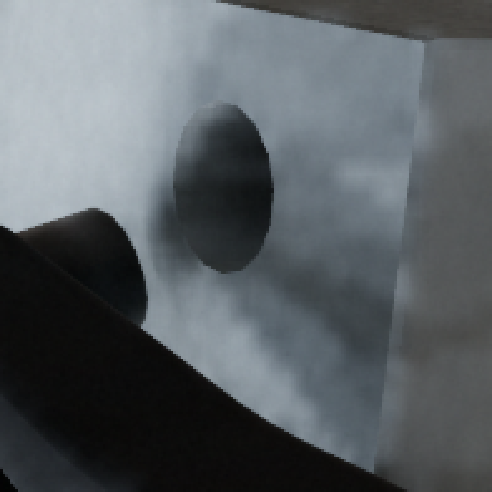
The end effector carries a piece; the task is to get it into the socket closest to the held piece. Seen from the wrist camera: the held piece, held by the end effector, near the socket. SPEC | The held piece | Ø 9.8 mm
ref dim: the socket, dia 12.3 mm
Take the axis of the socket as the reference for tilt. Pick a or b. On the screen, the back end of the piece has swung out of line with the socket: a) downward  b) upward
a
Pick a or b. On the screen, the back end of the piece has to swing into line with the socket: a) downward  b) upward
b
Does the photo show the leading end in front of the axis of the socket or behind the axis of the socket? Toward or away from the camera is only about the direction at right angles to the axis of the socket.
behind
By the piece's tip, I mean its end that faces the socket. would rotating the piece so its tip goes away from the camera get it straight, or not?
yes
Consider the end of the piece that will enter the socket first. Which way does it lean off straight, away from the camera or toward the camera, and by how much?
Toward the camera, 6°
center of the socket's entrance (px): (220, 187)
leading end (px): (117, 268)
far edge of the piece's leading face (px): (90, 267)
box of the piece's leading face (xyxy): [85, 205, 152, 330]
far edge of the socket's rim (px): (173, 193)
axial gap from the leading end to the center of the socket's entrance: 4.9 mm
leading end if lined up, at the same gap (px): (162, 191)
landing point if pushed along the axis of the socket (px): (172, 262)
